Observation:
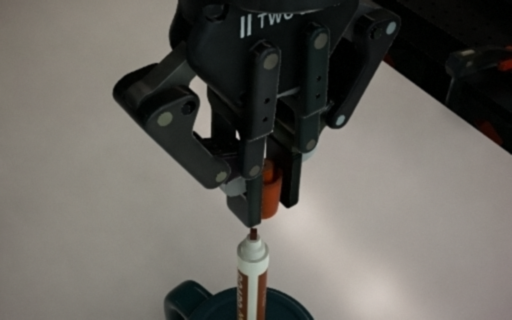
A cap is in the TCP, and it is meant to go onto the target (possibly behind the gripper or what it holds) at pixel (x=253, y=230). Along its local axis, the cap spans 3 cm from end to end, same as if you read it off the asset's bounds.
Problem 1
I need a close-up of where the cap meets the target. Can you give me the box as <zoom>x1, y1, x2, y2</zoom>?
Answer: <zoom>220, 170, 320, 270</zoom>
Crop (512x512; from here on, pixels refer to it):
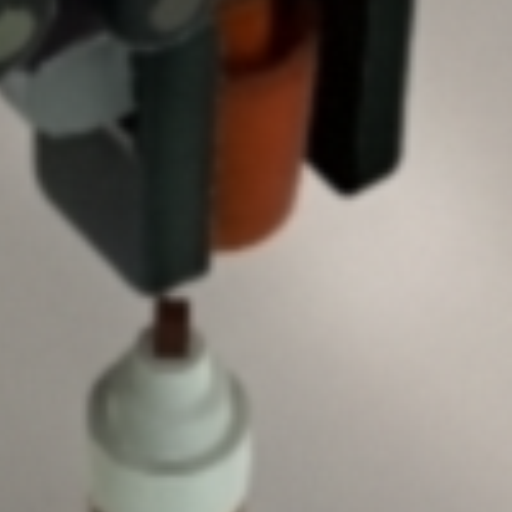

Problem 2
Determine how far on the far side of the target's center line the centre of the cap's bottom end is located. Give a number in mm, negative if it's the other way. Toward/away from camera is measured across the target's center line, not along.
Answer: 3.4

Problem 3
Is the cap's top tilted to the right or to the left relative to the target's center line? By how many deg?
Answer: 0.5° right

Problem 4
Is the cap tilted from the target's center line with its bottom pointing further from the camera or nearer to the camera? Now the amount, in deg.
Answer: 0.2° further
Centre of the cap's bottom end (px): (208, 187)
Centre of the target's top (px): (172, 309)
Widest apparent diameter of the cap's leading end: 180 px
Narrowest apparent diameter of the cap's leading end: 134 px
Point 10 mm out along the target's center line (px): (174, 246)
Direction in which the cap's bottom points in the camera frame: [-0.03, 0.72, 0.69]
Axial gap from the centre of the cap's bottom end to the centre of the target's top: 15.4 mm
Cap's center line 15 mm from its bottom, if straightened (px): (213, 84)
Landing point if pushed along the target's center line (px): (204, 285)
